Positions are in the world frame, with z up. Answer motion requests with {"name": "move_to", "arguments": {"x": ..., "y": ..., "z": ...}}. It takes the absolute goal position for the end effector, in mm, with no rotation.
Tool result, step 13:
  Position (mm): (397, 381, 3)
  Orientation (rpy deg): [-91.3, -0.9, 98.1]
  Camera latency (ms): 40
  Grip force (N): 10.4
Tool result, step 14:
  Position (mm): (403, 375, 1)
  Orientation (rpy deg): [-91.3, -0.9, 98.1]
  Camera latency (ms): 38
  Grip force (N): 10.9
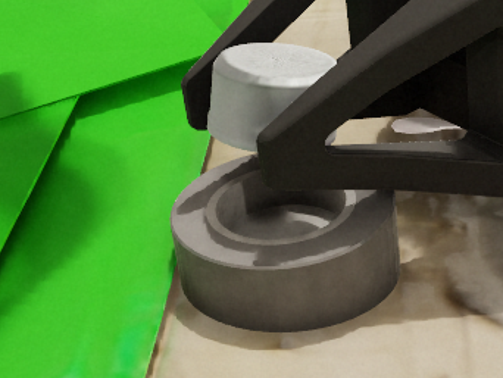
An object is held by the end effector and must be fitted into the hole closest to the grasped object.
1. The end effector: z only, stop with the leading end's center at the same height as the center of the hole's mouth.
{"name": "move_to", "arguments": {"x": 403, "y": 375, "z": -18}}
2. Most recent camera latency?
38 ms
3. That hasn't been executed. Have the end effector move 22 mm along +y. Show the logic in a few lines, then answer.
Now at (403, 375, 1)
Move by (0, 22, 0)
x: 403 + 0 = 403
y: 375 + 22 = 397
z: 1 + 0 = 1
Answer: {"name": "move_to", "arguments": {"x": 403, "y": 397, "z": 1}}
